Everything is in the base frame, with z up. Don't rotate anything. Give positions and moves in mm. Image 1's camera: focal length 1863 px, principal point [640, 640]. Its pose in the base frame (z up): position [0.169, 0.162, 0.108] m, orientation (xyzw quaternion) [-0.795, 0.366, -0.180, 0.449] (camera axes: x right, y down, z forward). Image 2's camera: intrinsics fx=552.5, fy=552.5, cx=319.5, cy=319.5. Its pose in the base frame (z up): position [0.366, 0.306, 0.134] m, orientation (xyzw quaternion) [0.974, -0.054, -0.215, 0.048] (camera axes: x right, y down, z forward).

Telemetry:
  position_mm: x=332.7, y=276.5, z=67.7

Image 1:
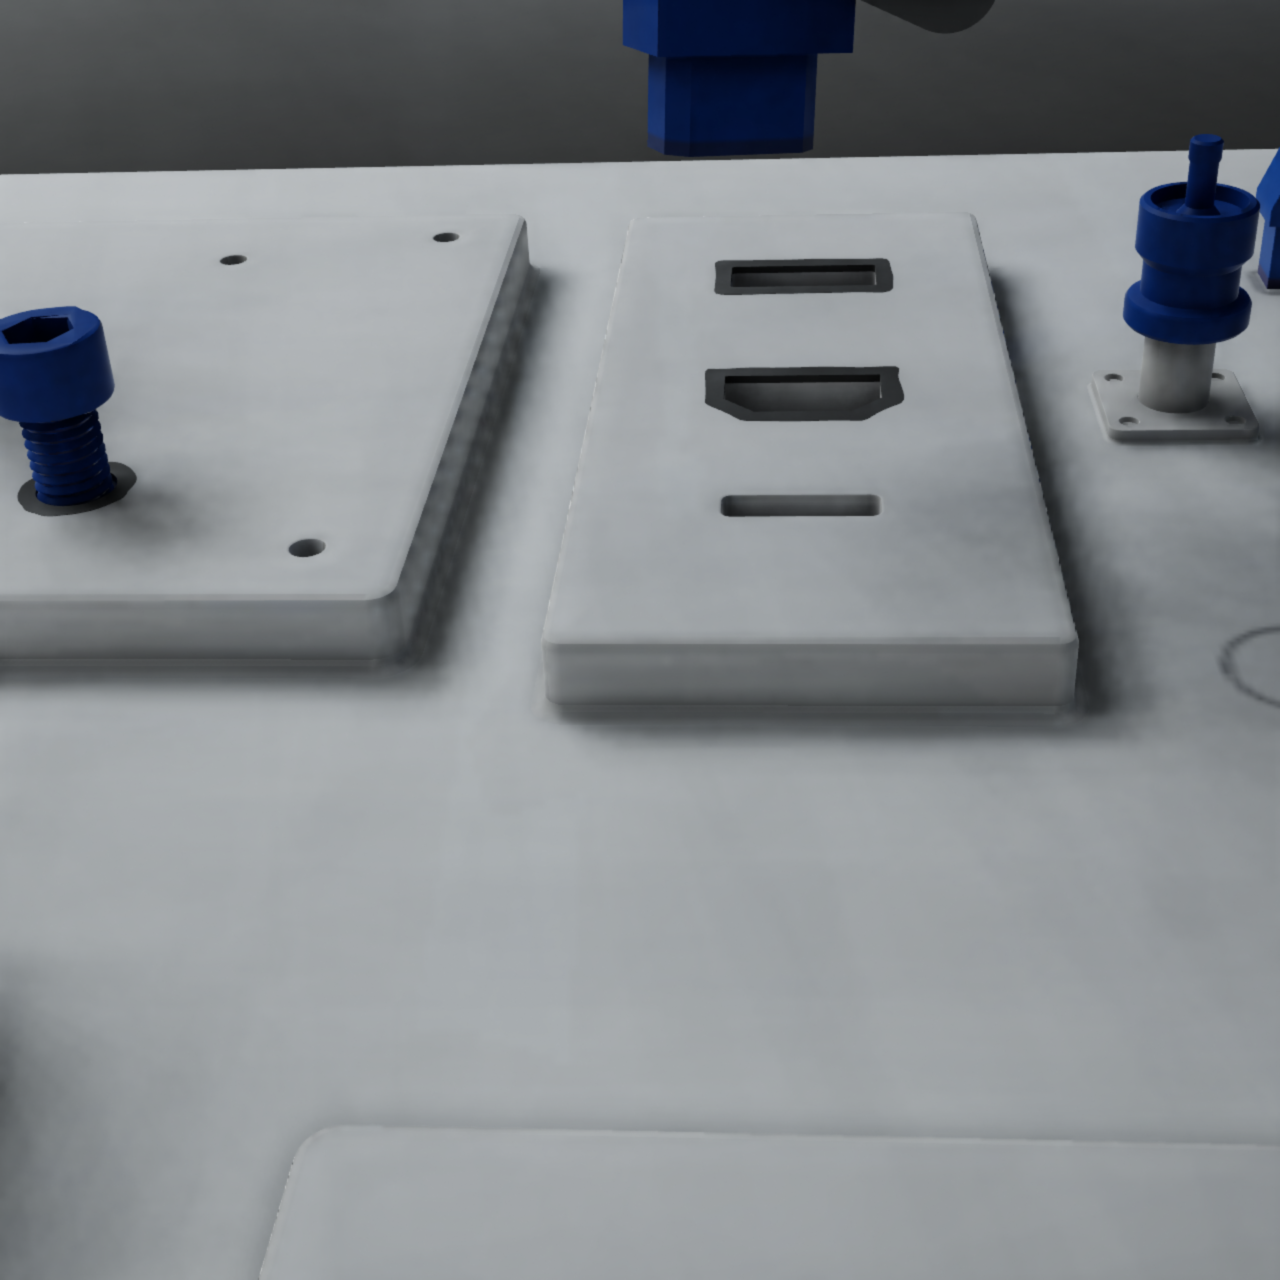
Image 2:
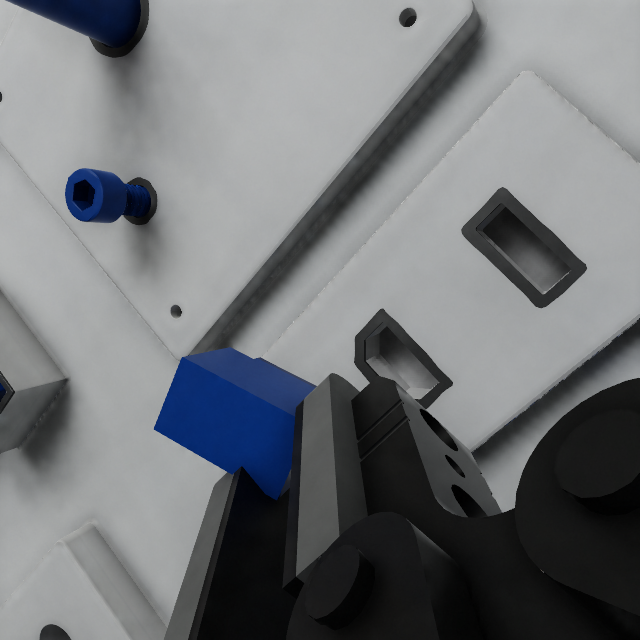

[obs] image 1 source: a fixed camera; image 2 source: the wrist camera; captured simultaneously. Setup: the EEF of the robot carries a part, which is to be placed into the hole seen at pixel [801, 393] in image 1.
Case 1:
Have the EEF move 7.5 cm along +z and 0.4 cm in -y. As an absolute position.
x=332.7, y=272.5, z=142.7
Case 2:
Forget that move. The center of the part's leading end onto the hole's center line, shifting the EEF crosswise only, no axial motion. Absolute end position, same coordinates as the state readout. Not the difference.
x=343.1, y=275.4, z=67.7
